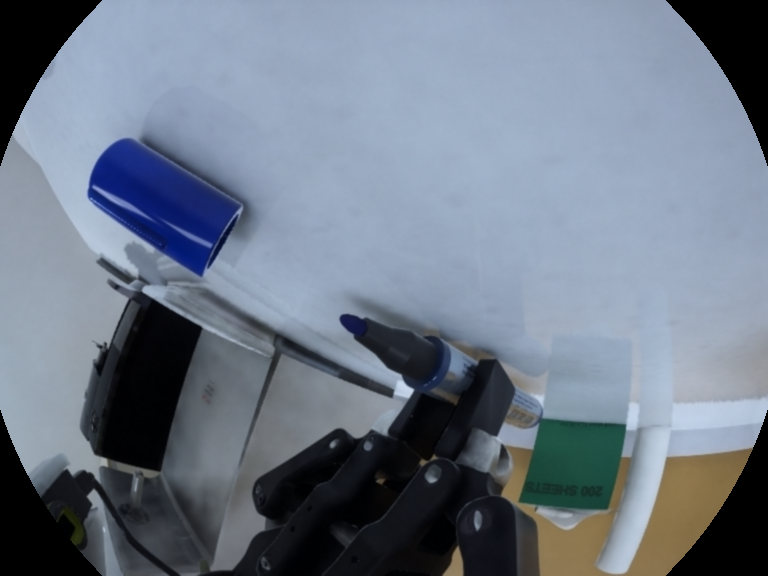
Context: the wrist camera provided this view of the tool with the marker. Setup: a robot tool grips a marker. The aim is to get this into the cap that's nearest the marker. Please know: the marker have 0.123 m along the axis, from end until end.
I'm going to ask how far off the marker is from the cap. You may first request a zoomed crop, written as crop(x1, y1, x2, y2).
crop(150, 150, 440, 440)
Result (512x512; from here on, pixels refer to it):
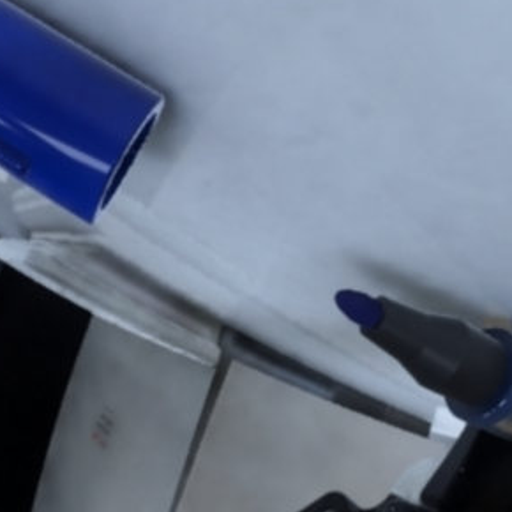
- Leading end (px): [335, 294]
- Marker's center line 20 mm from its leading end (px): [434, 349]
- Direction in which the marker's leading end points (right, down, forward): [-0.74, -0.50, -0.46]
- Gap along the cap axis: 34 mm
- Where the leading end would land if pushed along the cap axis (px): [122, 175]
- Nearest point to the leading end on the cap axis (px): [349, 286]
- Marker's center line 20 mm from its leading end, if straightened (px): [436, 345]
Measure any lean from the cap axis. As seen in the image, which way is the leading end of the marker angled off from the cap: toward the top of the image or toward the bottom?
top
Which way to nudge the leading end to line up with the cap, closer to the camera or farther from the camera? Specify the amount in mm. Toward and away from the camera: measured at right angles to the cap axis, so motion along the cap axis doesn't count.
Unclear from this view: probably between 6 mm closer and 4 mm farther. A closer look or another angle would help.
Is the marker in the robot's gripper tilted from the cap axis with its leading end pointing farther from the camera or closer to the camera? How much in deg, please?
0°
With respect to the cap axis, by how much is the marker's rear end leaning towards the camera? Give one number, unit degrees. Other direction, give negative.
0
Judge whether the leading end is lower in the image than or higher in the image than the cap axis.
Lower
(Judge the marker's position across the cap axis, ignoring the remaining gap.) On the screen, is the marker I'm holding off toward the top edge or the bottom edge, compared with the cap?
bottom
